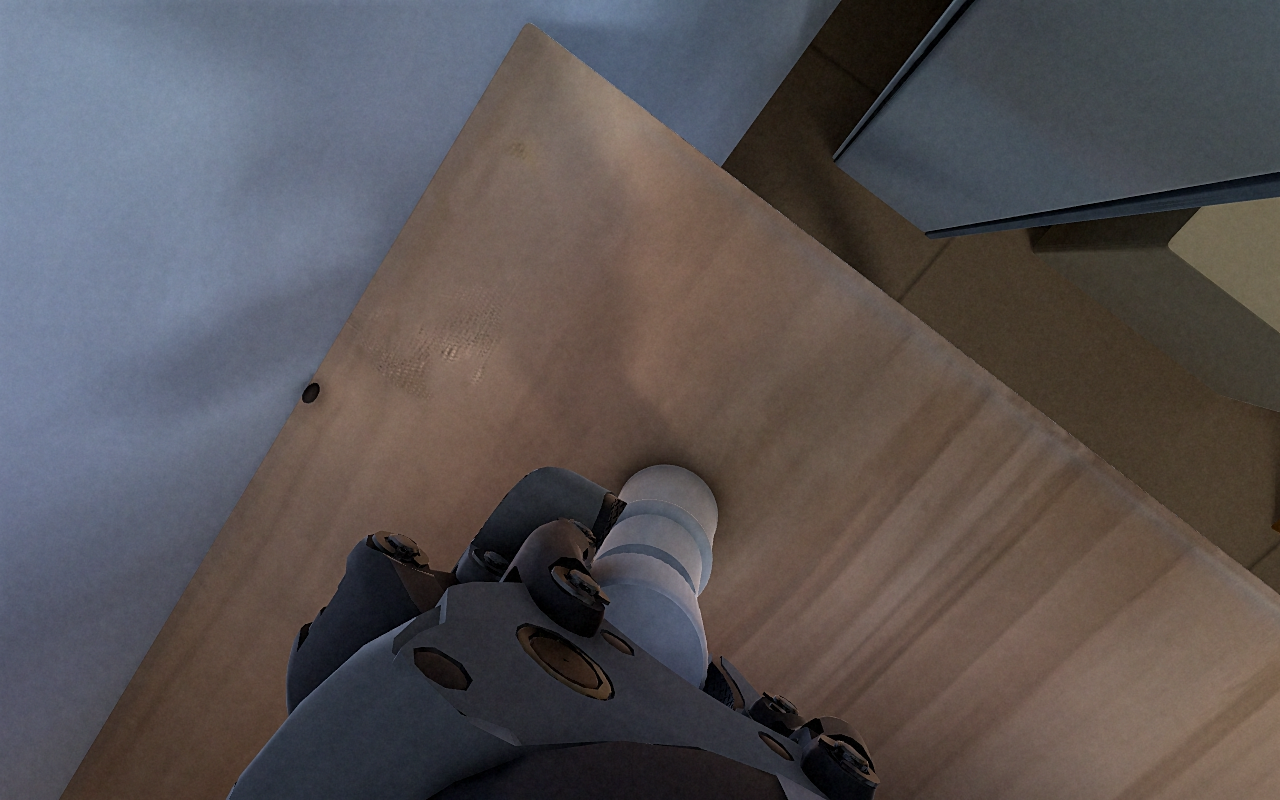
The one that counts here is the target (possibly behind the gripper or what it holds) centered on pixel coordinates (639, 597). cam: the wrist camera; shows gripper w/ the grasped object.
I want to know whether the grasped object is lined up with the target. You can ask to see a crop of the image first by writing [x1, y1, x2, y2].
[530, 440, 840, 750]
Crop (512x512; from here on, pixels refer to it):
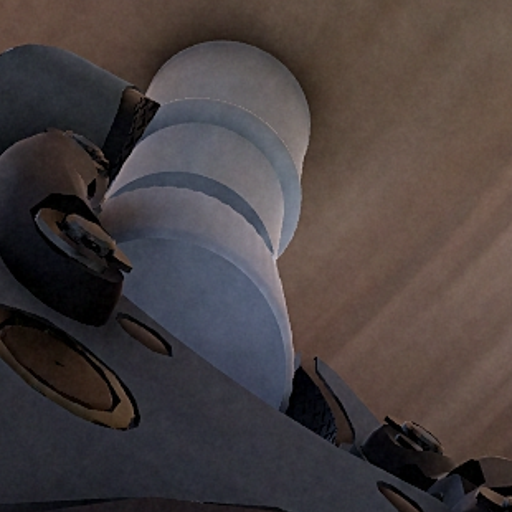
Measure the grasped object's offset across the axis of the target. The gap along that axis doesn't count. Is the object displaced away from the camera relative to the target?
No
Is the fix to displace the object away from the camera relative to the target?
Yes
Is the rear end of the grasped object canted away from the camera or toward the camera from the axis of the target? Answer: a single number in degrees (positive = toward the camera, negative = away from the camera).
12.7
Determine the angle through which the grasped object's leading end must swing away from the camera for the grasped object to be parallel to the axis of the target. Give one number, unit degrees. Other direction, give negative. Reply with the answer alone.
-12.7
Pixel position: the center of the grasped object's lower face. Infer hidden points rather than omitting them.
[163, 305]
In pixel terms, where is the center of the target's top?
[180, 260]
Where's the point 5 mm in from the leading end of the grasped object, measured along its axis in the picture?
[162, 316]
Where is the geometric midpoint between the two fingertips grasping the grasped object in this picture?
[151, 318]
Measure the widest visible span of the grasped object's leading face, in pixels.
240
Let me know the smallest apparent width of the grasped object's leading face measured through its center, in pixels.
236
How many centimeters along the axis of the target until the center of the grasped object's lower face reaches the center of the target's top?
1.85 cm
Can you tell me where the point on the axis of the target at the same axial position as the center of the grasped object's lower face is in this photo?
[161, 317]
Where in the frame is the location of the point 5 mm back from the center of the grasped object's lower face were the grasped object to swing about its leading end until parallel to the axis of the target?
[158, 322]
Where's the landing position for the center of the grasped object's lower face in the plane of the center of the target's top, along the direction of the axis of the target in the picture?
[182, 248]
